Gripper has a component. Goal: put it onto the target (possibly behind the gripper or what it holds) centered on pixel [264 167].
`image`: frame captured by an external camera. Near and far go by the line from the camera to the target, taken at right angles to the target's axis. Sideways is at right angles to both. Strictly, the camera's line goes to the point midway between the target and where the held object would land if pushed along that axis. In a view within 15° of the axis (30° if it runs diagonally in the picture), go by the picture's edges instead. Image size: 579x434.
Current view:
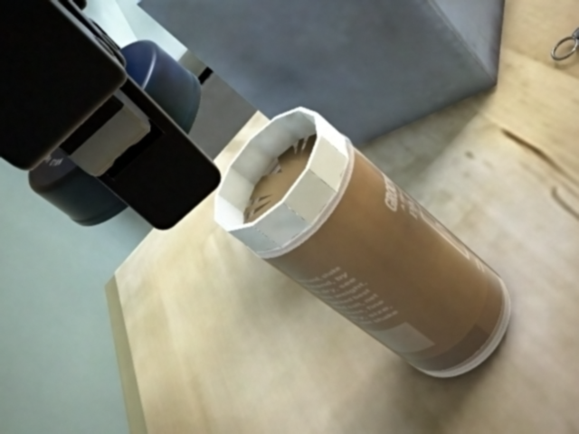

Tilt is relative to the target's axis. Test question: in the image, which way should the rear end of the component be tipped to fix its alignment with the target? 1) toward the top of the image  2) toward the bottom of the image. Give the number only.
2

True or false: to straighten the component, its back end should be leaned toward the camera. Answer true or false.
false

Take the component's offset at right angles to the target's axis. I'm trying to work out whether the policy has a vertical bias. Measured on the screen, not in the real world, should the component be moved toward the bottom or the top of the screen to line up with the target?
Top

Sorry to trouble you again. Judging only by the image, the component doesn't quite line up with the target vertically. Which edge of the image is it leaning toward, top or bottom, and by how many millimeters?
Bottom, 19 mm
